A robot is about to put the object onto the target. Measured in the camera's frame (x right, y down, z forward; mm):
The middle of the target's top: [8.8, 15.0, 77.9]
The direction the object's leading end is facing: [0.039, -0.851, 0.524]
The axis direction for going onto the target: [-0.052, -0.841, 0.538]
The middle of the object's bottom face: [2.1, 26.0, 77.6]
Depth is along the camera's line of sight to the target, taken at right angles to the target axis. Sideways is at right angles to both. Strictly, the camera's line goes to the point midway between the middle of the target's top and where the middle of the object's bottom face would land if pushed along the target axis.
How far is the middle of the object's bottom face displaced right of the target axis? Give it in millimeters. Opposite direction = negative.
-7.7

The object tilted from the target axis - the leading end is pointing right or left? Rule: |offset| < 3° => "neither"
Right

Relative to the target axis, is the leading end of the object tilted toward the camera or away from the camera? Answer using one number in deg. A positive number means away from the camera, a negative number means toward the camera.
-1

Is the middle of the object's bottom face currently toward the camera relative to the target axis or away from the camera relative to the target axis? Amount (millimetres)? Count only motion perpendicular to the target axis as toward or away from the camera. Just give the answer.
Away, 5.0 mm
